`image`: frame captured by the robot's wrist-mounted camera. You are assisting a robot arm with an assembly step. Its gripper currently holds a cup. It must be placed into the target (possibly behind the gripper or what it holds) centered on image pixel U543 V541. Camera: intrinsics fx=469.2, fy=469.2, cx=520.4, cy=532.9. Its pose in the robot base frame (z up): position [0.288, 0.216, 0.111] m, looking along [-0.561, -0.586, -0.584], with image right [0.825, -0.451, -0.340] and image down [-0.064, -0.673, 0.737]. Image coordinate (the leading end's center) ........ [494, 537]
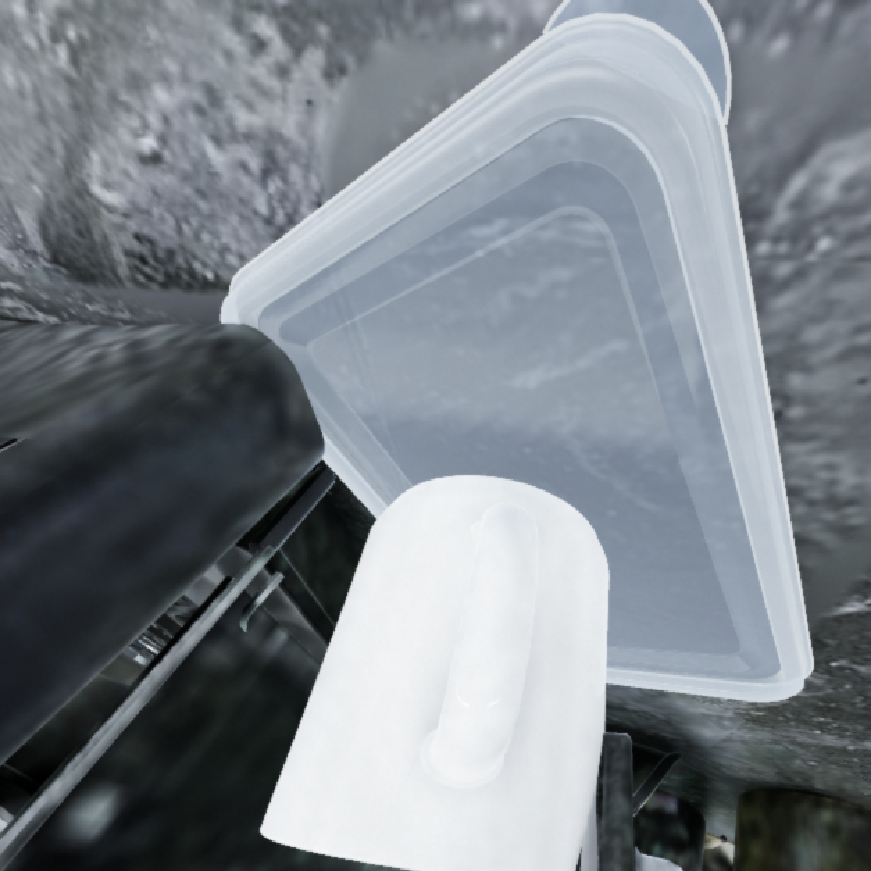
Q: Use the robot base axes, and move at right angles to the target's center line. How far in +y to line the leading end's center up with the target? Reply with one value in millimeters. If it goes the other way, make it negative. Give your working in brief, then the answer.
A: Move right ≈ 16.1 mm, along [0.72, -0.69, 0.00]
Move away from the camera ≈ 4.6 mm, along [-0.69, -0.72, 0.00]
y: 16.1 × -0.69 + 4.6 × -0.72 = -14.4 mm
Answer: -14.4
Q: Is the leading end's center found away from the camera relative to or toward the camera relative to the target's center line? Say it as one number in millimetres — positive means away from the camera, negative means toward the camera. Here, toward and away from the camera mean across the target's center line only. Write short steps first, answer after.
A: Leading end at [494, 537], target at [543, 541]
Gap along the axis ≈ 10.2 mm
Pushed straight in, it lands at [505, 515]
Its miss has a component of 7.7 px toward the camera
Scale that way ≈ 1.68 px/mm
Offset = 7.7 / 1.68 = 4.6 mm
Answer: -4.6
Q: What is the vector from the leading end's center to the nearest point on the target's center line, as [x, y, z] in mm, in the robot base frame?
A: [8.5, -14.4, 0.0]
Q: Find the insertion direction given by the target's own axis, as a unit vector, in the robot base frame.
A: [0.00, 0.00, -1.00]
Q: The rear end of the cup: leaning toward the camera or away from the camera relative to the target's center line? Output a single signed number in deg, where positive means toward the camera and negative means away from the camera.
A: -4
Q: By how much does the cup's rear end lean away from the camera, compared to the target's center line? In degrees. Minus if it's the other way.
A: 4
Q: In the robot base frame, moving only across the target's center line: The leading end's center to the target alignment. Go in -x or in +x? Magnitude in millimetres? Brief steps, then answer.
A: Move right ≈ 16.1 mm, along [0.72, -0.69, 0.00]
Move away from the camera ≈ 4.6 mm, along [-0.69, -0.72, 0.00]
x: 16.1 × 0.72 + 4.6 × -0.69 = 8.4 mm
Answer: +x, 8.4 mm
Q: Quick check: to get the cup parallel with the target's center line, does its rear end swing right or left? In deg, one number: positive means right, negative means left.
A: -14
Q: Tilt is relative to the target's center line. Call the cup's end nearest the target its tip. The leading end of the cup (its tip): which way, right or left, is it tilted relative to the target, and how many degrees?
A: Left, 14°
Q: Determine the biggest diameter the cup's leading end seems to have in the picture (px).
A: 208 px
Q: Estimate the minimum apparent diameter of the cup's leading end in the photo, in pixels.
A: 105 px
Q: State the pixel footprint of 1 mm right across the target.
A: 2.8
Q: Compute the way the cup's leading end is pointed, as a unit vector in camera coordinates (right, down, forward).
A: [0.12, -0.85, 0.51]
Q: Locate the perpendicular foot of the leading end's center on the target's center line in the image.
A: [534, 563]
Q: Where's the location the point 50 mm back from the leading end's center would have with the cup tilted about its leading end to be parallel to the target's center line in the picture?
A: [426, 672]
